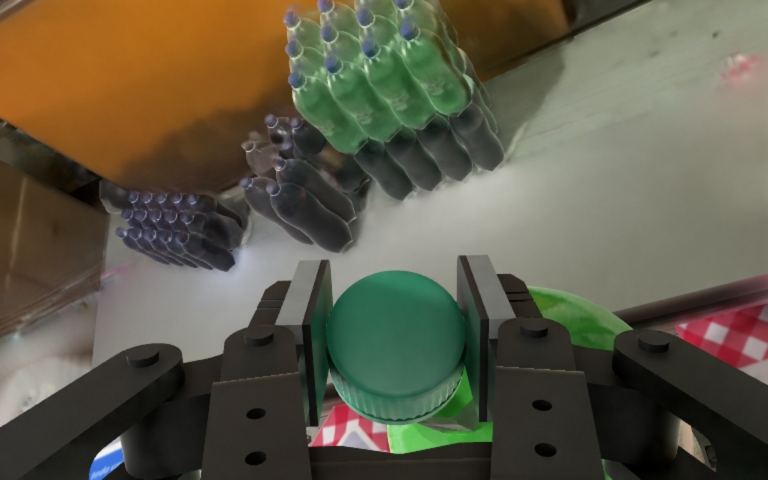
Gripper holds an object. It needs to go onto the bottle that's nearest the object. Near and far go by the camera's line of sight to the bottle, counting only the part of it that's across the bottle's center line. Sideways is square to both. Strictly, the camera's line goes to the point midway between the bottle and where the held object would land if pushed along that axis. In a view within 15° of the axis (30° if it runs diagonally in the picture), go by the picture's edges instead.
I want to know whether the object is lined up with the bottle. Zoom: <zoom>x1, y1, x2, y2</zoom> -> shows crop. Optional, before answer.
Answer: <zoom>280, 250, 510, 480</zoom>
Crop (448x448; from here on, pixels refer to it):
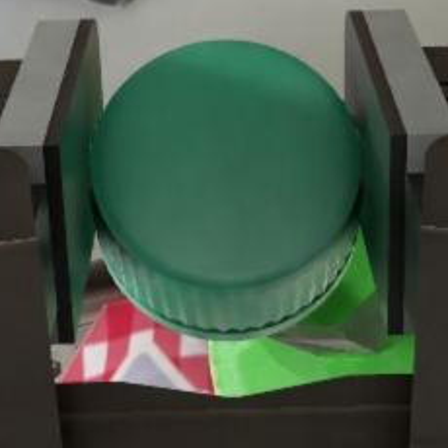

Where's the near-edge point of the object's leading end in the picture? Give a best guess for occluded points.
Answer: [335, 287]

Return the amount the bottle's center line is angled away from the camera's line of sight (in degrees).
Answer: 25

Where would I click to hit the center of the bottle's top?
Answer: [309, 238]

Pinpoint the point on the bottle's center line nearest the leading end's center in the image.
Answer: [271, 217]

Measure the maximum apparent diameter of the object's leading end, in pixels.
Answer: 261

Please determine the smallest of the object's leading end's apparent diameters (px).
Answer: 246

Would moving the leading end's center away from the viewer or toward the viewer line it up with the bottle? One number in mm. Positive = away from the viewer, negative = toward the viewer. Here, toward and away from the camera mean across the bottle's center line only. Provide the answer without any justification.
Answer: -5.5

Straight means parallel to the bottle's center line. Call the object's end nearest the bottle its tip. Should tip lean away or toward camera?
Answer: toward

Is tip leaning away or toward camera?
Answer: away

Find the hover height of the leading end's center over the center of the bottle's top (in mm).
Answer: 12.2

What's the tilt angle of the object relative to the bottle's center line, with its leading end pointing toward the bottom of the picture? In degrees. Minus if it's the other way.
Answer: 19

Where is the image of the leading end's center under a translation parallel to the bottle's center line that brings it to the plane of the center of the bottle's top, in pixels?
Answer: [267, 233]

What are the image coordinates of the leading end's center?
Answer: [227, 211]

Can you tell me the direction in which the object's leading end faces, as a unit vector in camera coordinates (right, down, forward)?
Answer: [0.03, 0.53, 0.85]

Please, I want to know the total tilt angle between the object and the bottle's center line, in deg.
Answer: 25

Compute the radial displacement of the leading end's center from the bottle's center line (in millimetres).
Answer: 5.9
